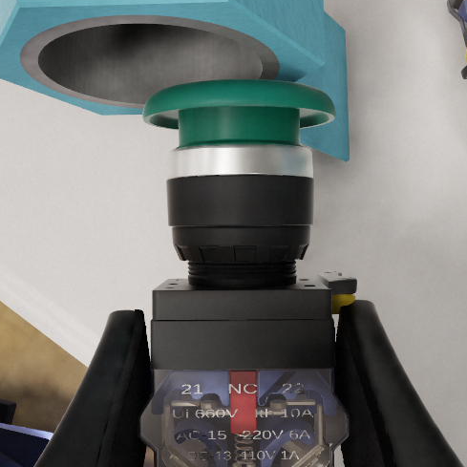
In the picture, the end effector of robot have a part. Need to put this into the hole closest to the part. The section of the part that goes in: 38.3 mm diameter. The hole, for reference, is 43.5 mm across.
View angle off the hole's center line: 69°
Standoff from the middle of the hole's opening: 3.5 mm
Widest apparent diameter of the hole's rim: 224 px
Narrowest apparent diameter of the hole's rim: 80 px
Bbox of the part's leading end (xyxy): [150, 73, 326, 105]
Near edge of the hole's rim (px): (144, 23)
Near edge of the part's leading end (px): (244, 73)
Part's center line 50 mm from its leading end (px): (241, 343)
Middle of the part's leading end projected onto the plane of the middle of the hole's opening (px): (238, 74)
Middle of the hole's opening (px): (151, 70)
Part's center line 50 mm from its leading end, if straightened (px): (239, 347)
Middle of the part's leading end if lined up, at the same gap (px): (151, 87)

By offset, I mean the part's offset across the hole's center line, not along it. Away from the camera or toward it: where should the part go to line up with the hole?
Toward it

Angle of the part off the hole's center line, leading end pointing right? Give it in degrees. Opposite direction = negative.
-1
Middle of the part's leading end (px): (238, 91)

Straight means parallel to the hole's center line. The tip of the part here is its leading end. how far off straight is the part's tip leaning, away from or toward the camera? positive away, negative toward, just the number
-9°

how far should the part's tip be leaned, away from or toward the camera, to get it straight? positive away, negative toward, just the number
+9°
